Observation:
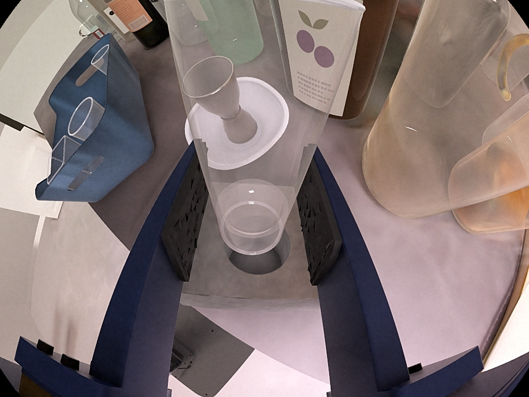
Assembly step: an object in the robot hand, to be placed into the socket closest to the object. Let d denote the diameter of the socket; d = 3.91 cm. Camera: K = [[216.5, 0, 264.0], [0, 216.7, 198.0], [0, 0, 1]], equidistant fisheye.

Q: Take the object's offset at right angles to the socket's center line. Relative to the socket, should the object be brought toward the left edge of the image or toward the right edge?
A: It should be brought toward the right edge.
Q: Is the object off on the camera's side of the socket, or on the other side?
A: the other side
